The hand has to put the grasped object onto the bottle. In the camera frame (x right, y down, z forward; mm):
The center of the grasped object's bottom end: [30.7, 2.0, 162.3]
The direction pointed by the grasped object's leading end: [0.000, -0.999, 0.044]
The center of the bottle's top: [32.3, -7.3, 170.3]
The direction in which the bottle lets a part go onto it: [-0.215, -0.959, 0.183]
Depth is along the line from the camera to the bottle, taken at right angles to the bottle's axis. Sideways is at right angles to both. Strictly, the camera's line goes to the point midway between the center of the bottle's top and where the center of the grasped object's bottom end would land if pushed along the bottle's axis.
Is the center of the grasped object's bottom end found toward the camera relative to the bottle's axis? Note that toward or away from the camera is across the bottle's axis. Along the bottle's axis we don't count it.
Yes
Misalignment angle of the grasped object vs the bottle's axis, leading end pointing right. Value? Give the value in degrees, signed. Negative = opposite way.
14
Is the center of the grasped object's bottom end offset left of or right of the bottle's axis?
Left
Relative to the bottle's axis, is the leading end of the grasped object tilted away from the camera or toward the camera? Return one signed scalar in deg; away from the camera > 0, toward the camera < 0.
-5
